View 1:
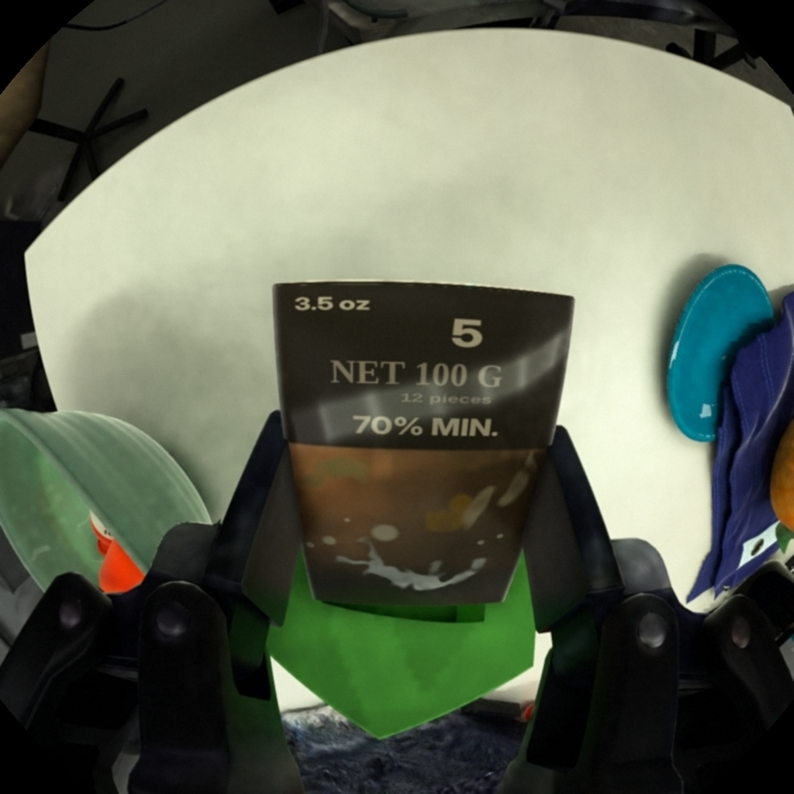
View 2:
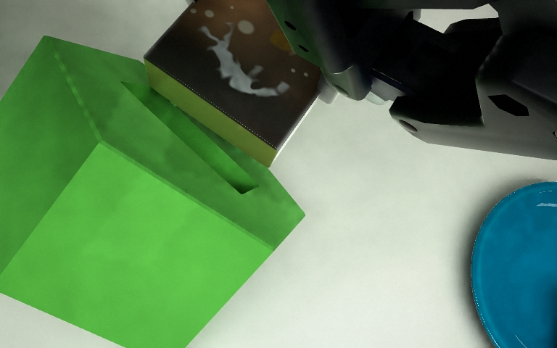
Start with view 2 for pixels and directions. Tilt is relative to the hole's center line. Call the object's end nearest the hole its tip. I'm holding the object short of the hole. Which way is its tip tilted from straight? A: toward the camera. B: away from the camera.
A
